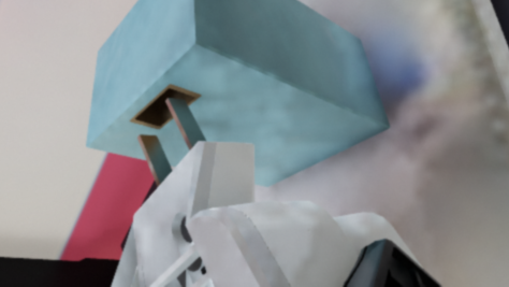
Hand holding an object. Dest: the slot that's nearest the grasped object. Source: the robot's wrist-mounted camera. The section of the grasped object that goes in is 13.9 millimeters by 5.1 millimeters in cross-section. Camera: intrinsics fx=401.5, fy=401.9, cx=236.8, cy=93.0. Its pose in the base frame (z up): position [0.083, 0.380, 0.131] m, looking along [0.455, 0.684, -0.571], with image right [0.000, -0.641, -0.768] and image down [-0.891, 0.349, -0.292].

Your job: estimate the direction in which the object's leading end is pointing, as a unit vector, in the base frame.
[0.88, 0.39, 0.26]
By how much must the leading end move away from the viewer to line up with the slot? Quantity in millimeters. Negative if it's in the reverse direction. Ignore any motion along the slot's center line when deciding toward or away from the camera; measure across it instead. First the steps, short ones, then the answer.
Leading end at (160, 118), slot at (164, 108)
Gap along the axis ≈ 4.1 mm
Pushed straight in, it lands at (160, 103)
Its miss has a component of 5.1 px toward the viewer
Scale that way ≈ 2.23 px/mm
Offset = 5.1 / 2.23 = 2.3 mm
Answer: 2.3
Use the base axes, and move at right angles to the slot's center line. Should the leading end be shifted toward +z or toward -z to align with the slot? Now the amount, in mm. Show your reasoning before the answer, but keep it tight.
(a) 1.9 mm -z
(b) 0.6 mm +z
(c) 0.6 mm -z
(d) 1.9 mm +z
Move to the right ≈ 0.8 mm, along [0.07, -0.50, -0.86]
Move away from the viewer ≈ 2.3 mm, along [-0.12, 0.85, -0.51]
z: 0.8 × -0.86 + 2.3 × -0.51 = -1.9 mm
Answer: a
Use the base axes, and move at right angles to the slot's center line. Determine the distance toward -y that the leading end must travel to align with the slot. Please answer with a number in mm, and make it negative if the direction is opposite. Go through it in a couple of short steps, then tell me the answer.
Move to the right ≈ 0.8 mm, along [0.07, -0.50, -0.86]
Move away from the viewer ≈ 2.3 mm, along [-0.12, 0.85, -0.51]
y: 0.8 × -0.5 + 2.3 × 0.85 = 1.6 mm
Answer: -1.6
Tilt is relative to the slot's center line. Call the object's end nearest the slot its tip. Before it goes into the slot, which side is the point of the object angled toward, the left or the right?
It's angled toward the left.
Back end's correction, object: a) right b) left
b
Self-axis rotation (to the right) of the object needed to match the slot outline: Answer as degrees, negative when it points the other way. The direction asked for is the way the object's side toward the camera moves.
-3
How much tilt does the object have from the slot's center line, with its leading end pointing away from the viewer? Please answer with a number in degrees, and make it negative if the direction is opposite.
6
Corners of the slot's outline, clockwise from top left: (134, 119), (168, 88), (195, 97), (160, 126)
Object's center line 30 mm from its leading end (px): (216, 237)
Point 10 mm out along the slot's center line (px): (163, 146)
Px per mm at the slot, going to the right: 4.2
